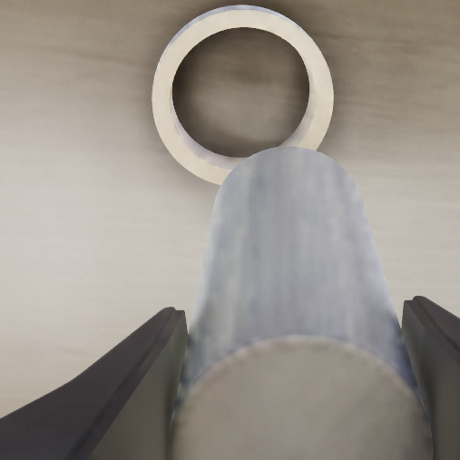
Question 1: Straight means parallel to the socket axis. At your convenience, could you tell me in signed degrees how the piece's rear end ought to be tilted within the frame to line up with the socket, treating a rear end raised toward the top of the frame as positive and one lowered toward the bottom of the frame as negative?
+2°
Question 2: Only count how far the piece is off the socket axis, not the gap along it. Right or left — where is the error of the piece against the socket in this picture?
Right
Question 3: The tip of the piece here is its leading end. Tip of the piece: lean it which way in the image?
Left
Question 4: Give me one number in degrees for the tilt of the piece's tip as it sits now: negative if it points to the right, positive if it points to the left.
-4°
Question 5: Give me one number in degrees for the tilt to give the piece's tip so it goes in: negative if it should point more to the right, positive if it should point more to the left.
+4°
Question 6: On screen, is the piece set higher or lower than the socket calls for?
lower
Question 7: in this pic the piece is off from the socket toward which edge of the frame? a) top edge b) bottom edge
b
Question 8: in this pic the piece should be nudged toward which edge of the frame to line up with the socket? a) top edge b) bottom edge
a
